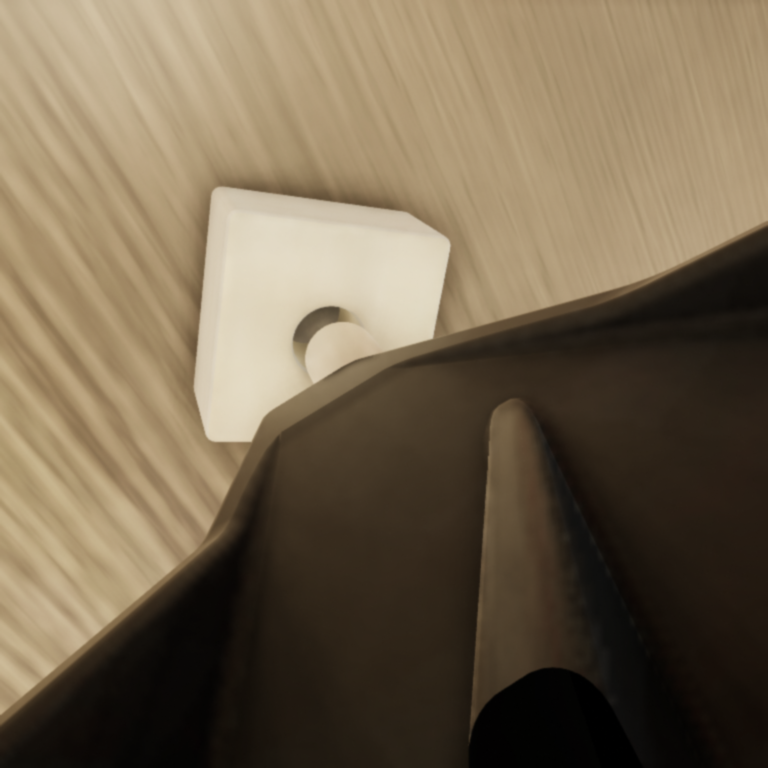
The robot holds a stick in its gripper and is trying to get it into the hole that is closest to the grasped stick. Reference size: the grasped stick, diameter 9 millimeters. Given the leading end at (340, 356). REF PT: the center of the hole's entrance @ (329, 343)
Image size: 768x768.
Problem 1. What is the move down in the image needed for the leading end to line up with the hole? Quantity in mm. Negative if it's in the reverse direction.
-0.2
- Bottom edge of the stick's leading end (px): (341, 390)
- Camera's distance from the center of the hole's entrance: 10.9 cm

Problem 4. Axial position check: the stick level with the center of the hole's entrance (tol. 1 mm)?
No
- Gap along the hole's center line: 4.5 mm
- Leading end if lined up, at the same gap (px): (338, 355)
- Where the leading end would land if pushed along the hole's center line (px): (331, 344)
